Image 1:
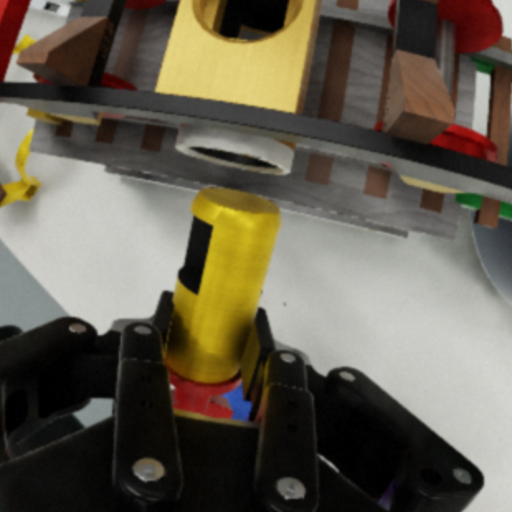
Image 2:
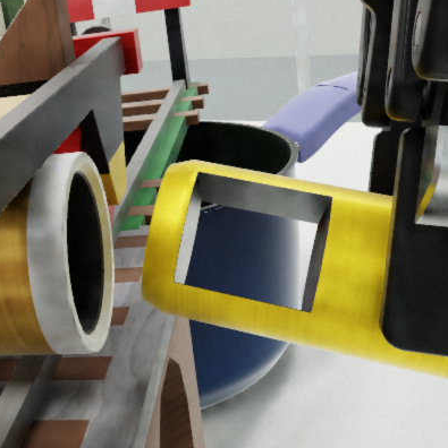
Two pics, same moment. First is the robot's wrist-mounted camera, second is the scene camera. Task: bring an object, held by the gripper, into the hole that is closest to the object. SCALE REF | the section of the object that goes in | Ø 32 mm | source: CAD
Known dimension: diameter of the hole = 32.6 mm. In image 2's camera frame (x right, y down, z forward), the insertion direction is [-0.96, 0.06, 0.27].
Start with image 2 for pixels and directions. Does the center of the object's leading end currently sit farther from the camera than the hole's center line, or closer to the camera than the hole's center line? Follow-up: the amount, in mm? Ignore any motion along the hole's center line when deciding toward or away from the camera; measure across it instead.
5 mm farther

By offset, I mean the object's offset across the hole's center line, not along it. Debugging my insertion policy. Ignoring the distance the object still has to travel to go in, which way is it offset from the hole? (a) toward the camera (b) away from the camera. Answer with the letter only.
b

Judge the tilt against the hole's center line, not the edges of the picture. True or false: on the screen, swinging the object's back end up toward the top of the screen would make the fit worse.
False

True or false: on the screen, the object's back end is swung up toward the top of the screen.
False

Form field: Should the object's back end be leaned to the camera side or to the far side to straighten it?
The back end should be leaned 2° to the camera side.

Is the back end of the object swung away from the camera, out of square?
Yes
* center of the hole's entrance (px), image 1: (232, 159)
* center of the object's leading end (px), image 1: (239, 199)
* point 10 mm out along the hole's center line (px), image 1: (226, 187)
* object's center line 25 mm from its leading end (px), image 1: (224, 265)
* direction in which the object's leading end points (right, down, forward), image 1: [0.21, -0.92, -0.32]
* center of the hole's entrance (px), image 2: (90, 250)
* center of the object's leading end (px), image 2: (157, 231)
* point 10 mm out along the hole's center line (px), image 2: (138, 248)
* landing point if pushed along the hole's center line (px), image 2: (95, 234)
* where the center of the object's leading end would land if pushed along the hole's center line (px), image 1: (248, 162)

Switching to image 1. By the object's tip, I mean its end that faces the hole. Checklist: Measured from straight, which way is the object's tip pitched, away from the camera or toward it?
The tip is pitched 15° toward the camera.
